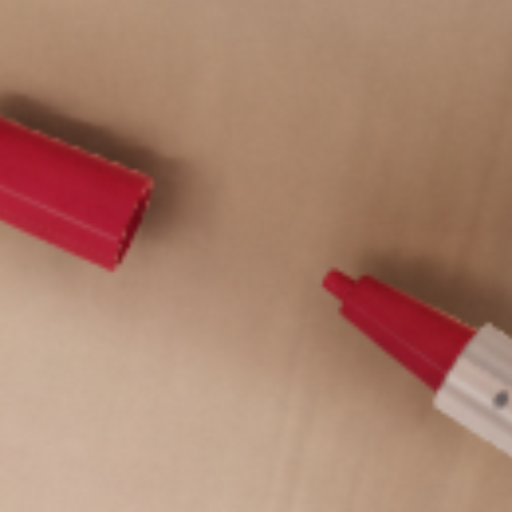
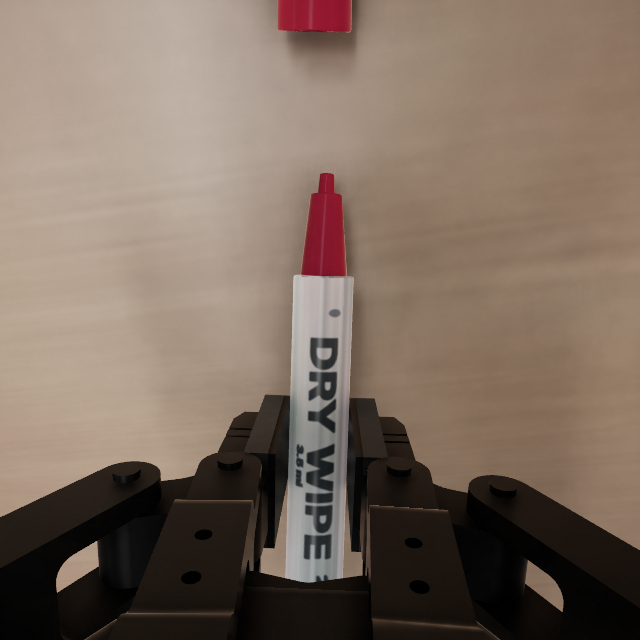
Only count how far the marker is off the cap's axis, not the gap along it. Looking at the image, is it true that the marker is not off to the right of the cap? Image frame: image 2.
No

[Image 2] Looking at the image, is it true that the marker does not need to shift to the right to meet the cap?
Yes

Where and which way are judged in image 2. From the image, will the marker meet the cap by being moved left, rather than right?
Yes

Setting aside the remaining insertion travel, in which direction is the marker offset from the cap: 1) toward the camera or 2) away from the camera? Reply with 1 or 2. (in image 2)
2

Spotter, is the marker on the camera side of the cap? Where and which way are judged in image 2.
No

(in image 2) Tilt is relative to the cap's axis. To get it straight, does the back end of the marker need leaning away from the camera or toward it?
Away from the camera

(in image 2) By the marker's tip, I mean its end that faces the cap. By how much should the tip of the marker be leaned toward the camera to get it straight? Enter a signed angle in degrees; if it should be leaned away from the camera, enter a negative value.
21°

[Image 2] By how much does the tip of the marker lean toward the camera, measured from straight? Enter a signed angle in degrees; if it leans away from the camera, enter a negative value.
-21°
